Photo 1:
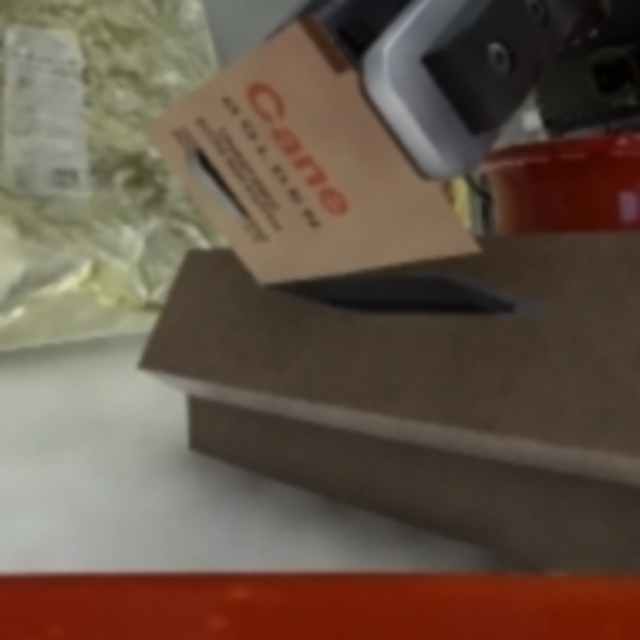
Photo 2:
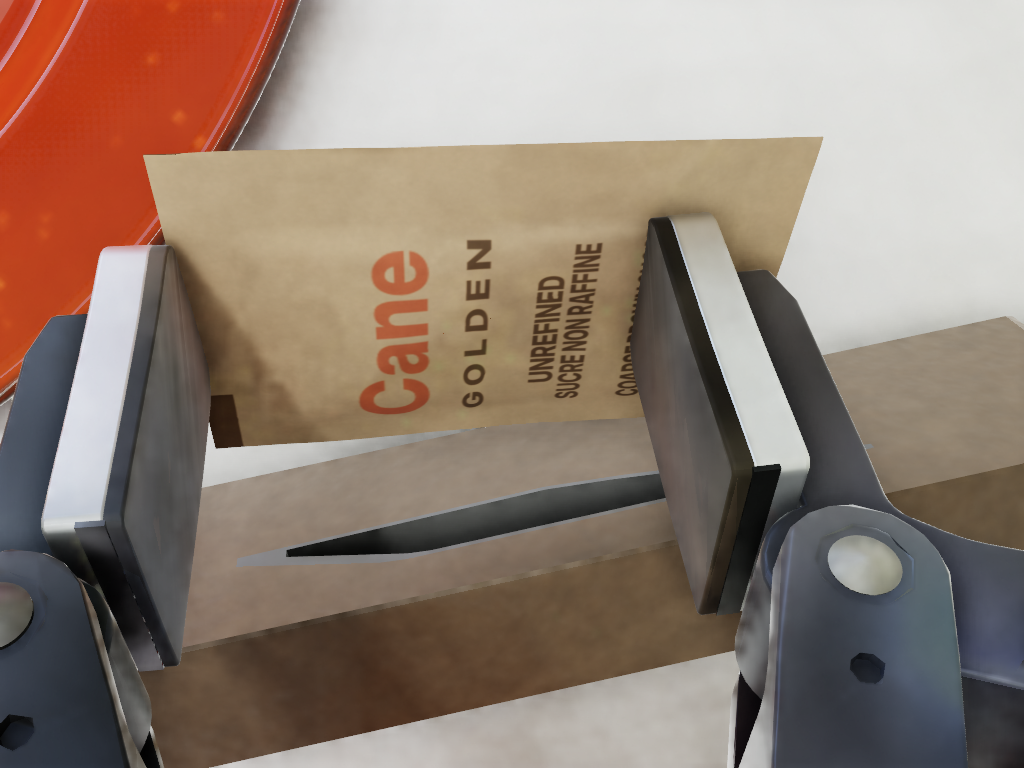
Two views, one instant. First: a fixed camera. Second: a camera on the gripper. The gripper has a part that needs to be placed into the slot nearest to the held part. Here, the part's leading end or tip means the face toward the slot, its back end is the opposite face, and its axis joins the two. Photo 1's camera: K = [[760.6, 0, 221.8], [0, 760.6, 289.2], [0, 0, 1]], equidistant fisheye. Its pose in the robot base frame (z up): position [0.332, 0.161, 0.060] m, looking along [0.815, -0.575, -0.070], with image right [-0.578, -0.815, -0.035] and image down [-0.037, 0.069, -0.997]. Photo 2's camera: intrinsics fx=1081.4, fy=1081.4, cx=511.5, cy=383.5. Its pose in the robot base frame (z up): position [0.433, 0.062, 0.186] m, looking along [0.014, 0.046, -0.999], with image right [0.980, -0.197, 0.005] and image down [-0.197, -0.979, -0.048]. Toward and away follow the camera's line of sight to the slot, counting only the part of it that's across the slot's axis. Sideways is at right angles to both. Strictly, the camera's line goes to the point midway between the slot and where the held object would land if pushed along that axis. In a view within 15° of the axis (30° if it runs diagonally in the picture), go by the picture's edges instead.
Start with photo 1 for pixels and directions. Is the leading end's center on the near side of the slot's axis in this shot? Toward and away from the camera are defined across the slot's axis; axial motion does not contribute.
Yes

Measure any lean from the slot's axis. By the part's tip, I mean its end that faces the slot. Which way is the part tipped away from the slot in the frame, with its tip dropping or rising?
dropping

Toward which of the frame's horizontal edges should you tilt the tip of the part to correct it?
Toward the top edge

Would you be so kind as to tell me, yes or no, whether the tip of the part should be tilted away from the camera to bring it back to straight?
Yes

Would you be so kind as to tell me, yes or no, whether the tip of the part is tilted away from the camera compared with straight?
No
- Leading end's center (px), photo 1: [351, 271]
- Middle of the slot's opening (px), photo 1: [367, 294]
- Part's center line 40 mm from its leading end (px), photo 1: [214, 93]
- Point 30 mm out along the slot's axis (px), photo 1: [262, 218]
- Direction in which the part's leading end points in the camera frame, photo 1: [0.61, 0.75, 0.26]
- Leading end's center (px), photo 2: [481, 428]
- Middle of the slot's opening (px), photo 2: [553, 504]
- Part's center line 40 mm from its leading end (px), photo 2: [494, 165]
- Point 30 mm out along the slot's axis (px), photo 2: [514, 291]
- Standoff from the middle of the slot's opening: 12.4 mm
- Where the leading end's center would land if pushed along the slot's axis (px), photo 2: [499, 510]
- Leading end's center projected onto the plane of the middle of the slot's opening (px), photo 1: [391, 301]

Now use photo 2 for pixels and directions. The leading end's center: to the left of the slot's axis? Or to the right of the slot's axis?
Left
